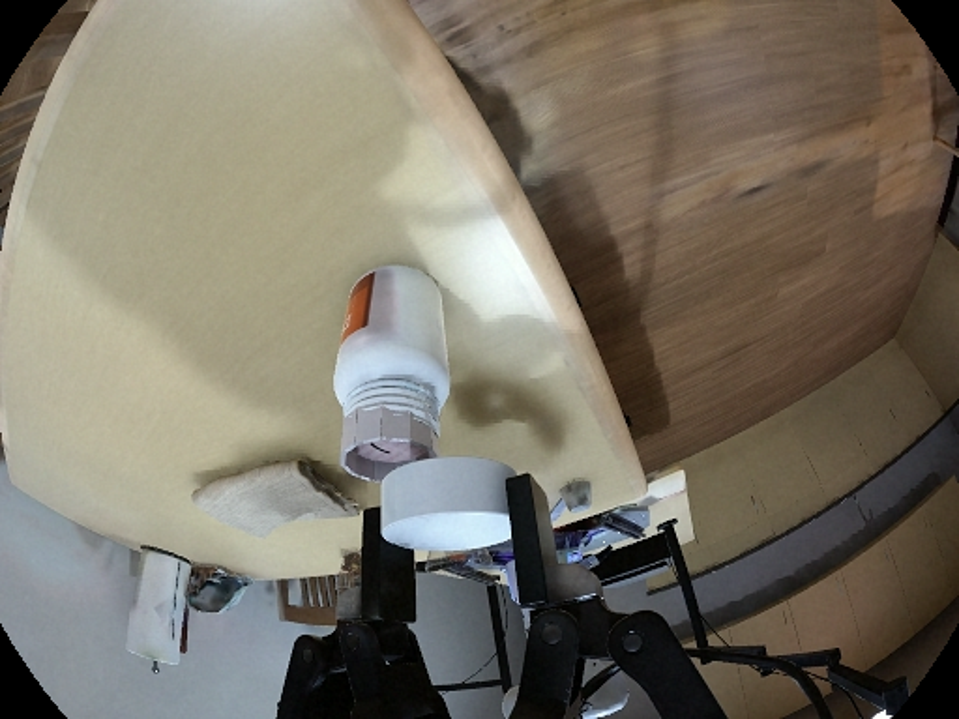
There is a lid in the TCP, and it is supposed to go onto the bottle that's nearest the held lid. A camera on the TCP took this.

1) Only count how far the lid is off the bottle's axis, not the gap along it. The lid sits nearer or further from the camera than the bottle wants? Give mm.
Nearer, 15 mm.

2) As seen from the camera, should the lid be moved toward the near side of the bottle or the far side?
far

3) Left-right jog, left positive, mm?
21 mm

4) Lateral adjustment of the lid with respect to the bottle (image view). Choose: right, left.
Left
